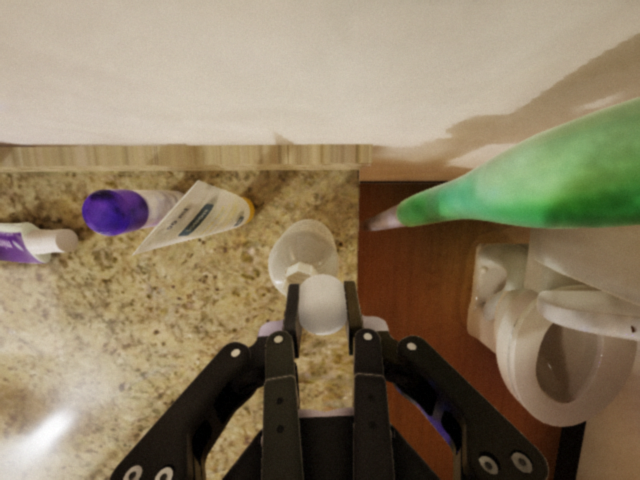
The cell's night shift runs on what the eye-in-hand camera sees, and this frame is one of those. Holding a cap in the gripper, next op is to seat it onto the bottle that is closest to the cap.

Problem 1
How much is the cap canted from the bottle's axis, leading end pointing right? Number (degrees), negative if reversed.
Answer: -2
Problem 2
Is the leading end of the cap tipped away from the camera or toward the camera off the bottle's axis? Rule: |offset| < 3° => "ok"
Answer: Toward
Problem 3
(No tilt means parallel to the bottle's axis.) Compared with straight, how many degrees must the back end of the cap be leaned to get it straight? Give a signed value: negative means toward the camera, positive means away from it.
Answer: -17°
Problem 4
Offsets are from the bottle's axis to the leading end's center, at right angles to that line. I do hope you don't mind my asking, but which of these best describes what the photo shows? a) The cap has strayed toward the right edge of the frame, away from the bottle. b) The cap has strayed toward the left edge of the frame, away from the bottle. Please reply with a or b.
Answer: a
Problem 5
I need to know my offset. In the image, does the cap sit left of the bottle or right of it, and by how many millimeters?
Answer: Right of it, 14.2 mm
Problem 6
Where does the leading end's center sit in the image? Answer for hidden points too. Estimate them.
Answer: [322, 293]
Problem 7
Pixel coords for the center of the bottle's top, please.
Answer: [299, 286]
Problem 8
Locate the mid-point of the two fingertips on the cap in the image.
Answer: [322, 294]
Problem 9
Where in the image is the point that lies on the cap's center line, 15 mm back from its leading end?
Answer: [322, 310]
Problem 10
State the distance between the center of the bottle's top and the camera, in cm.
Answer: 17.8 cm
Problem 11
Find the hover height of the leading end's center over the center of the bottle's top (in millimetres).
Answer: 6.4
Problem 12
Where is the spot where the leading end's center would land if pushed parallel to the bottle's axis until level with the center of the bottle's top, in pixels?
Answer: [322, 290]
